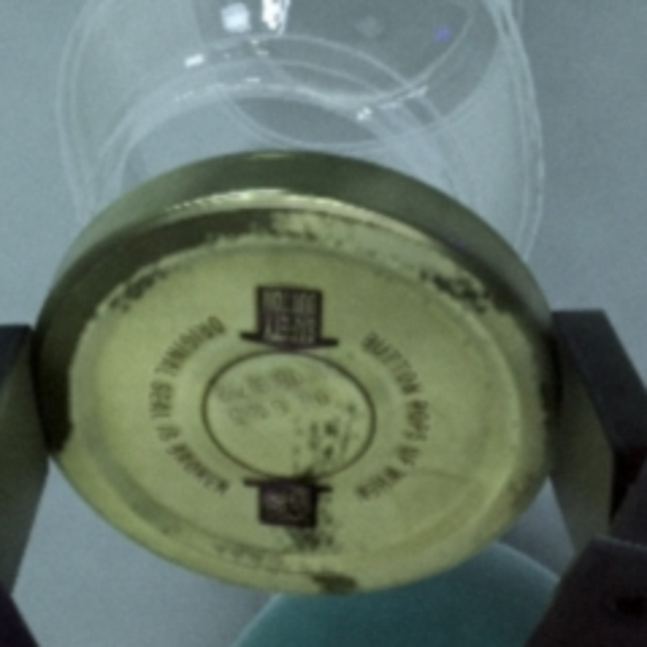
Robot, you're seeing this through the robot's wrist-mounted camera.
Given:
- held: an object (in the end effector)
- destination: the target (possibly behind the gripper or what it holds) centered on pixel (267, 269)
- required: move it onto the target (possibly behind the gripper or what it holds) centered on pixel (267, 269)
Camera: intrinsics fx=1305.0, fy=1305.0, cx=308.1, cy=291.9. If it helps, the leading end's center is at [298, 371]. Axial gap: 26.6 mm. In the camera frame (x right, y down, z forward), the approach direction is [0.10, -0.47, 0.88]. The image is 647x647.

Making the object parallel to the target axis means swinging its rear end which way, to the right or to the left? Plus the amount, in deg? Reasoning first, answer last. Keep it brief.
Leading end at [298, 371]
10 mm back along its center line: [290, 424]
If it were straight, that would be at [289, 414]
The difference has a component of 3.0 px to the right
At about 8.16 px/mm, that's 3.0 / 8.16 = 0.4 mm
Its rear end leans asin(0.4 / 10) = 2° that way, so its leading end points to the left
So: left, 2°
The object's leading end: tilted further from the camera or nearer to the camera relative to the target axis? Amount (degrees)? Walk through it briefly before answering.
If it were straight, the object would be seen about 32° from end-on
It's seen about 41° from end-on
Its rear end leans 41 - 32 = 9° further from the camera, so its leading end points nearer to the camera
So: nearer, 9°
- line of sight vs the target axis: 28°
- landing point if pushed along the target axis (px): [318, 276]
